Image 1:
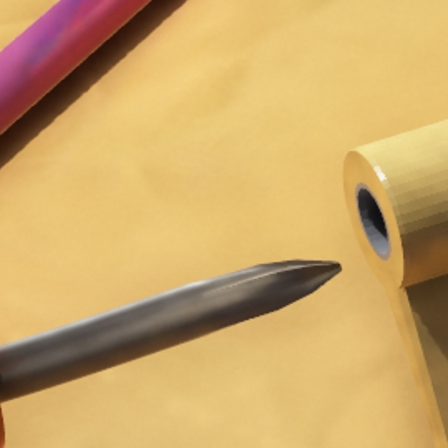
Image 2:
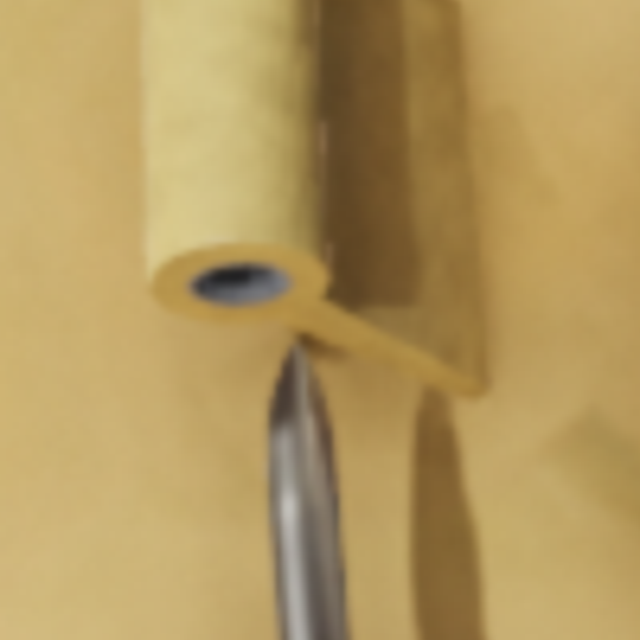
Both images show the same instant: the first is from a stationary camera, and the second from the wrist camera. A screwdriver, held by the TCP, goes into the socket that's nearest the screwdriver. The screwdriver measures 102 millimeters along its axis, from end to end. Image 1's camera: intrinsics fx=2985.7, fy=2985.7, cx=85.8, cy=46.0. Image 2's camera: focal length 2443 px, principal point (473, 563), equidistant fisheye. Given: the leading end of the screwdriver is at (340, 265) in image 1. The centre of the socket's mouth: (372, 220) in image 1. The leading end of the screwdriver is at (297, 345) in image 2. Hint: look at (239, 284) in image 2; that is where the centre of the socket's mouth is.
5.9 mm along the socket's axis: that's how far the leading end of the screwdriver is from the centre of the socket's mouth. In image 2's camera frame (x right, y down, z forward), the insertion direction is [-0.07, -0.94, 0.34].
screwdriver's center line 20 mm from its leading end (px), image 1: (161, 320)
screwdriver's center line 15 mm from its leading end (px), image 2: (304, 510)
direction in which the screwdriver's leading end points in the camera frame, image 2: [-0.06, -0.94, 0.35]
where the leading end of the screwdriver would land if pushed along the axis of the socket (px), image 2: (294, 282)
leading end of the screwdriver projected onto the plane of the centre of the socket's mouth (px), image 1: (391, 249)
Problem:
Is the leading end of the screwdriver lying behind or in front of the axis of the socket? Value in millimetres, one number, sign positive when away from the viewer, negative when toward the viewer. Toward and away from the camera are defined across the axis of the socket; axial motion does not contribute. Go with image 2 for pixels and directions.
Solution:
0
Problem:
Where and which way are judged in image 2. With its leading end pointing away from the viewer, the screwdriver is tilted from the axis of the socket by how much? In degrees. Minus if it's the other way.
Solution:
0
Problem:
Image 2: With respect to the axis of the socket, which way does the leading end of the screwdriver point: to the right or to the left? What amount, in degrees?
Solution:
0 degrees
